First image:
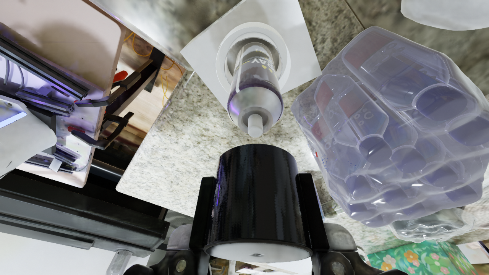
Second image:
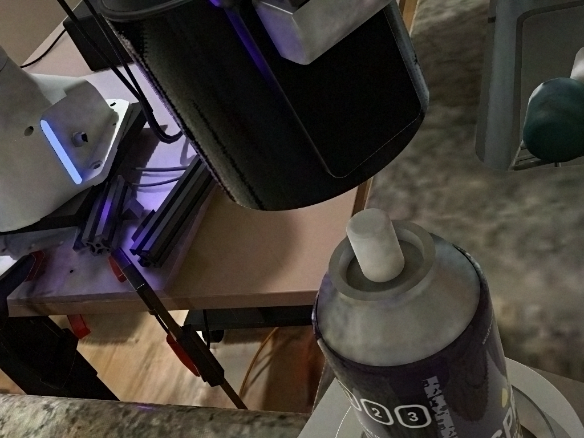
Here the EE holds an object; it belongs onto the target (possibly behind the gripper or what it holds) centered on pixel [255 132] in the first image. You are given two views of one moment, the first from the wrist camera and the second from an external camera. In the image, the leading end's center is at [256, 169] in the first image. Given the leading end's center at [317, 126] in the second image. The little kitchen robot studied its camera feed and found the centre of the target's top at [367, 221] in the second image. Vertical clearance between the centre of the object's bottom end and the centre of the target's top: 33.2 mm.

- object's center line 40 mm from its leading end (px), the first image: [256, 237]
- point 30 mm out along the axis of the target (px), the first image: [255, 162]
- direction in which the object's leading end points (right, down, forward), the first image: [0.04, -0.74, 0.67]
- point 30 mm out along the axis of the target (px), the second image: [332, 130]
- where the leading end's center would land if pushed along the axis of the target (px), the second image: [357, 228]
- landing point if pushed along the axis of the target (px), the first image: [255, 135]
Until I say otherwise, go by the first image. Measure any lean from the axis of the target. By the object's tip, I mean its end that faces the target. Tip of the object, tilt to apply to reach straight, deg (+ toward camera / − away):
-5°
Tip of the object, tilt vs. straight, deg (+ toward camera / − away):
5°
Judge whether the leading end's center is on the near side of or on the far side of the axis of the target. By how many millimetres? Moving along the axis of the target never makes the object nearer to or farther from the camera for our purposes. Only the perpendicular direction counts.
far side, 3.2 mm
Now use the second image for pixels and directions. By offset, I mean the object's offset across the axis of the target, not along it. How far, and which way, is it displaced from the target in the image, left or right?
3.0 mm left
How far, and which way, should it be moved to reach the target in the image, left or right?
3.0 mm right
